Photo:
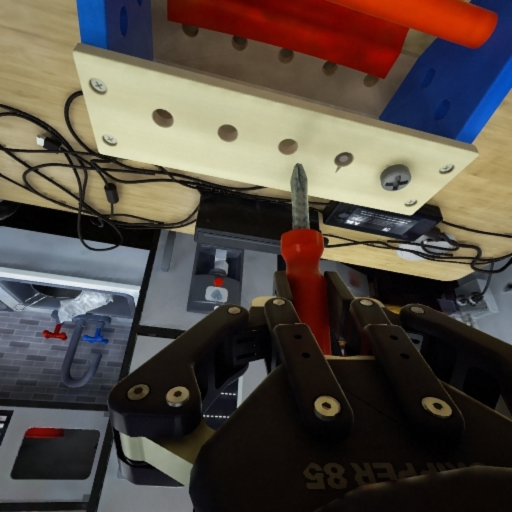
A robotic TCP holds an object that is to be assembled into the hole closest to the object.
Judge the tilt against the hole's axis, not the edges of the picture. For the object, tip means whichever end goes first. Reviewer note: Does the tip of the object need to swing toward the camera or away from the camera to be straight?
The tip needs to swing 9° away from the camera.
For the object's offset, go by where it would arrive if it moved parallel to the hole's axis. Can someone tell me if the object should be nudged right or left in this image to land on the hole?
It should be nudged left.
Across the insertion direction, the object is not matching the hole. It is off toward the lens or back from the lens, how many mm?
Back from the lens, 5.0 mm.
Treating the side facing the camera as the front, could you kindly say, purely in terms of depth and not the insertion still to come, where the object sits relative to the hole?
Behind it
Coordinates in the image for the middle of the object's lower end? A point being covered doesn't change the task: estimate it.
(298, 164)
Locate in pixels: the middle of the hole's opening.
(288, 147)
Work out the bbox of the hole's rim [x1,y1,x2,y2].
[278, 139, 297, 154]
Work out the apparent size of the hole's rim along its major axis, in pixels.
19
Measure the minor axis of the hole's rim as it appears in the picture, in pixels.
15
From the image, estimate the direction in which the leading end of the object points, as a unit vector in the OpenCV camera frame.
[0.02, -0.93, 0.36]
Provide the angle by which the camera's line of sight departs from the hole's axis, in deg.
40
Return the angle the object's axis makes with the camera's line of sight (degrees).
53
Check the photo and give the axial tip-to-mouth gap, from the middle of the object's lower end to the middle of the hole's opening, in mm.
11.8
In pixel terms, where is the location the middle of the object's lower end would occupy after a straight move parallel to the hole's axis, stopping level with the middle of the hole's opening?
(297, 152)
